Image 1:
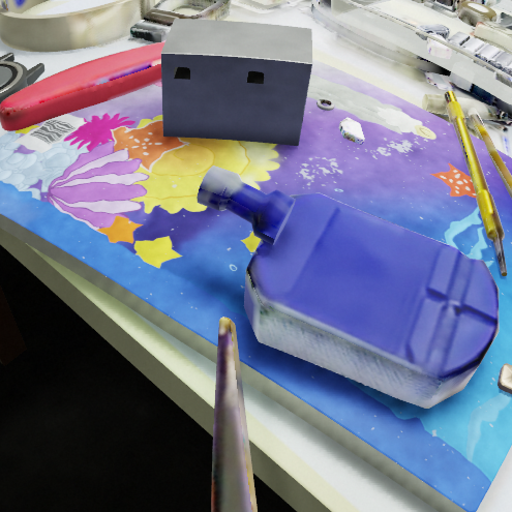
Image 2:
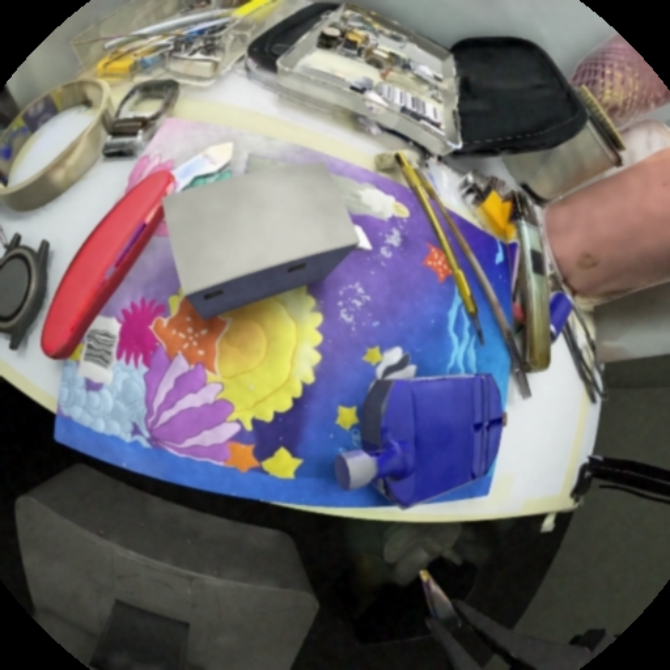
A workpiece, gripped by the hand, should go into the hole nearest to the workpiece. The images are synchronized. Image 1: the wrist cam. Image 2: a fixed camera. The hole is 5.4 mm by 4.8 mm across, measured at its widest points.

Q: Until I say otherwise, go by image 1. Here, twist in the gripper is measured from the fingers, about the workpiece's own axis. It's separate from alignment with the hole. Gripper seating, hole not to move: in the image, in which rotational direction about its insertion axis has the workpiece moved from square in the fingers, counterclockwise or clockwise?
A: Counterclockwise
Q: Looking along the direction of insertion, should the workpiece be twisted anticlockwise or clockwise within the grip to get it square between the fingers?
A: clockwise
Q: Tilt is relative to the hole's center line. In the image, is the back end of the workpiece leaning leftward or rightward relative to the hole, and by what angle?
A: Rightward, 7°
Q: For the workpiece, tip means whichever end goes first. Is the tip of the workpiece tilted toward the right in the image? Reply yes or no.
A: no
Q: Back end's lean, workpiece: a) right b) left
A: a
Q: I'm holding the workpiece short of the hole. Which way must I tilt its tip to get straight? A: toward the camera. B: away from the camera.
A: B
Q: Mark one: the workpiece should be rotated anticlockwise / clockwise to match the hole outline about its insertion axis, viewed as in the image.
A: clockwise
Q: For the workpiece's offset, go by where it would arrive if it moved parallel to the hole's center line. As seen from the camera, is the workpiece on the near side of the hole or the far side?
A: near
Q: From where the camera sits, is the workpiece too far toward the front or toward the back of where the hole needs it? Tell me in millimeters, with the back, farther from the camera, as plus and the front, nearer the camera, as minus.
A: -6.8 mm
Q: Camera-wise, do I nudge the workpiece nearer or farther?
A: farther
